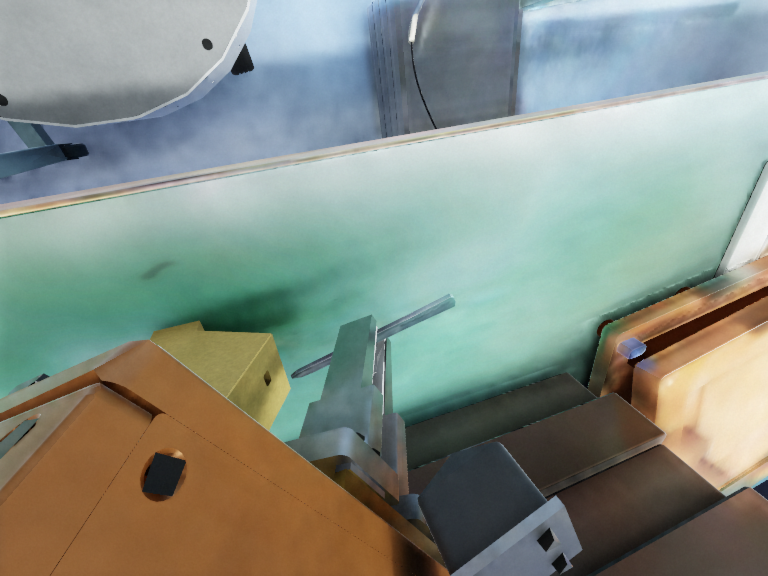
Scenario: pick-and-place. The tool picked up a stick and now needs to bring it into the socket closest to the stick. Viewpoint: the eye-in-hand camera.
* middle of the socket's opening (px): (267, 378)
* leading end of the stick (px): (291, 376)
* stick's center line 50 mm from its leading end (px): (388, 330)
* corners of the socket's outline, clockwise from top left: (267, 369), (271, 380), (267, 387), (263, 376)
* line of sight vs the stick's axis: 62 degrees
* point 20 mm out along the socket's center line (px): (310, 381)
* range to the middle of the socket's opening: 15.5 cm
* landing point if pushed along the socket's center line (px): (275, 375)

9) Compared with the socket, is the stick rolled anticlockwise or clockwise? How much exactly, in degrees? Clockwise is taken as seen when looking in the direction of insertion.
Can't tell exactly from this view: probably between 15 degrees clockwise and 26 degrees anticlockwise. I'd look again from closer, or from another side.

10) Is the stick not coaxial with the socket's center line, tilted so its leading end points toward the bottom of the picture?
yes

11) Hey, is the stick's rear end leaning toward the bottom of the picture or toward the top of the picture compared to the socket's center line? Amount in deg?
up, 26 degrees

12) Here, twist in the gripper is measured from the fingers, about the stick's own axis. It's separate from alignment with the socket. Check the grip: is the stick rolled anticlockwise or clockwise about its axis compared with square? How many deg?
Can't tell exactly from this view: somewhere between 21 degrees clockwise and 20 degrees anticlockwise. A closer look or another angle would help.

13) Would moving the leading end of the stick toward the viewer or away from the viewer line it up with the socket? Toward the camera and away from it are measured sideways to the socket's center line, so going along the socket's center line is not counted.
toward
